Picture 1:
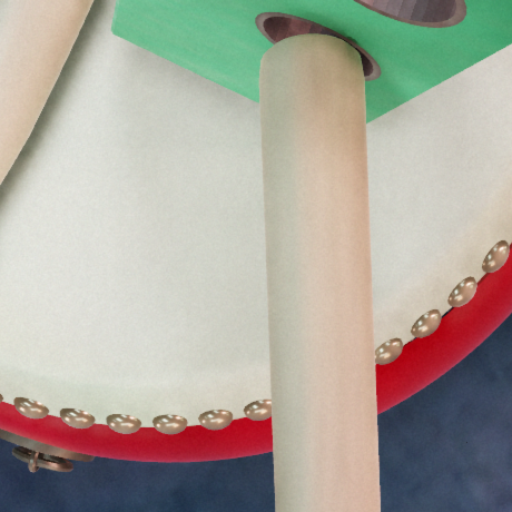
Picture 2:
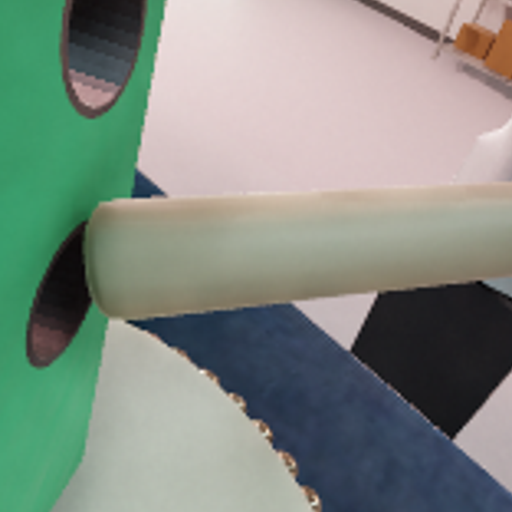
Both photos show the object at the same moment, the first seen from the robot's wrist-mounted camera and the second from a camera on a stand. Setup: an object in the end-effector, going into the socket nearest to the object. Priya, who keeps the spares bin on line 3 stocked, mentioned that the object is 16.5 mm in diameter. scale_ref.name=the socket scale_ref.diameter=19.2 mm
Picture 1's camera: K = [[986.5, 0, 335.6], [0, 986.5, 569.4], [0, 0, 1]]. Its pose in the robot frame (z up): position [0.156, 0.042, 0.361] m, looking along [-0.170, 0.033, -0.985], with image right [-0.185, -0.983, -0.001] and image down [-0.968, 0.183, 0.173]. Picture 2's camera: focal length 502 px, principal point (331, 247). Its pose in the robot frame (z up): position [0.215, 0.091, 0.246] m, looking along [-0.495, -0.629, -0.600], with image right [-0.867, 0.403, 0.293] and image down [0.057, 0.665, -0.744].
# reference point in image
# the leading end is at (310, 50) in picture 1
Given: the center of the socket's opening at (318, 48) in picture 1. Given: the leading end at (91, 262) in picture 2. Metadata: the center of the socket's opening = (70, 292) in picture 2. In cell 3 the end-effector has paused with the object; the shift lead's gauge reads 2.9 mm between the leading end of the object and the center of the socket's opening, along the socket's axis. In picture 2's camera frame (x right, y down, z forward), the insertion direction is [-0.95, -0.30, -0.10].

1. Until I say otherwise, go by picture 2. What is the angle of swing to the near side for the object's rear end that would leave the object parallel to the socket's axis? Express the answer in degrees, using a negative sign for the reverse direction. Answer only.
8.4
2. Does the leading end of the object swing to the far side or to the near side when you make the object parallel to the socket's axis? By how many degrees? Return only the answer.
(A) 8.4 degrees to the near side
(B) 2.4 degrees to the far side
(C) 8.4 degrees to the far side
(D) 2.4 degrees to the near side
C
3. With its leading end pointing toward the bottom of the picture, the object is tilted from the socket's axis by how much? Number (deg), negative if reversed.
23.0
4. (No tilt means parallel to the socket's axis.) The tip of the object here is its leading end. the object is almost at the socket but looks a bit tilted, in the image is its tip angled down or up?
its tip is angled down.
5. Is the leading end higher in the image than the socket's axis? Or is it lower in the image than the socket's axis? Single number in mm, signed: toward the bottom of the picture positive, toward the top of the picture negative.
-5
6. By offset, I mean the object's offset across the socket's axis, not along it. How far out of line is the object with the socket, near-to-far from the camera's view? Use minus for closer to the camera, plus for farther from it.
-5 mm
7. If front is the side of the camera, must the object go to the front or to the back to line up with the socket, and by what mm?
To the back, 5 mm.
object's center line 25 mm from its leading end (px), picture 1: (316, 210)
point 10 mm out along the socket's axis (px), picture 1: (297, 109)
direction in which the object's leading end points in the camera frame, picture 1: [-0.04, -1.00, -0.01]
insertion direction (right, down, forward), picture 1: [0.35, -0.92, -0.16]
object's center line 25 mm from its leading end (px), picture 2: (273, 248)
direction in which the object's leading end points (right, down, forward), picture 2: [-0.95, 0.08, -0.30]
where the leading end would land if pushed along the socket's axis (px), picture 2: (69, 256)
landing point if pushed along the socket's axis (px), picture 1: (317, 32)
